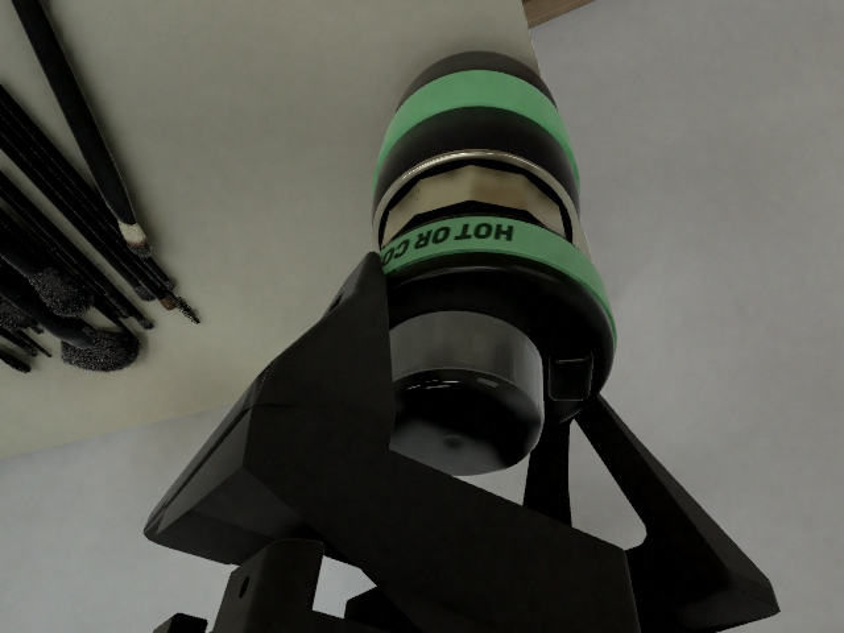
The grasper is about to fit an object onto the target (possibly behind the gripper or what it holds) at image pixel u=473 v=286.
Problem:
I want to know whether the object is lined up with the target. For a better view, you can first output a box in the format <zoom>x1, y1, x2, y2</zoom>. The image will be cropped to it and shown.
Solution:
<zoom>260, 20, 700, 460</zoom>
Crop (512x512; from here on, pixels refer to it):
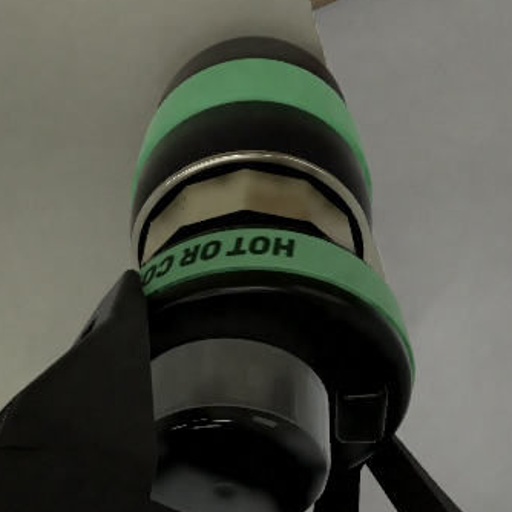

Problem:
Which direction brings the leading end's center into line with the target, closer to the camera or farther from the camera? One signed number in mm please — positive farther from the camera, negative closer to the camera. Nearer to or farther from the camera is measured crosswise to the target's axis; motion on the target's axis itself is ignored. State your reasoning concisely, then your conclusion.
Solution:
Leading end at [253, 339], target at [247, 310]
Gap along the axis ≈ 15.8 mm
Pushed straight on, it lands at [253, 300]
Its miss has a component of 9.5 px closer to the camera
Scale that way ≈ 2.68 px/mm
Offset = 9.5 / 2.68 = 3.5 mm
Final answer: 3.5

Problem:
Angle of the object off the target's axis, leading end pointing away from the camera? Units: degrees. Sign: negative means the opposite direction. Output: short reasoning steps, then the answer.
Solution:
Leading end at [253, 339]
30 mm back along its center line: [252, 429]
If it were straight, that would be at [253, 428]
The difference has a component of 0.5 px farther from the camera
At about 2.73 px/mm, that's 0.5 / 2.73 = 0.2 mm
Its rear end leans asin(0.2 / 30) = 0° that way
Final answer: 0

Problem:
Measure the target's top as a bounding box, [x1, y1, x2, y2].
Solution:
[134, 211, 365, 386]

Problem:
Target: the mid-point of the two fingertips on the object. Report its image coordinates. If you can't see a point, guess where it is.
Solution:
[244, 356]

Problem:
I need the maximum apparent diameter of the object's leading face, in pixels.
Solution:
278 px

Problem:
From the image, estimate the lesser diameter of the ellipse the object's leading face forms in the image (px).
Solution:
202 px

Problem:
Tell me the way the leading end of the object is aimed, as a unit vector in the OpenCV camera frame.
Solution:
[0.08, -0.70, 0.71]

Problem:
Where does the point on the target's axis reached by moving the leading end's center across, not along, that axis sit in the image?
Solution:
[247, 348]

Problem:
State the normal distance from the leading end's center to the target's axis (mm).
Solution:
3.9 mm
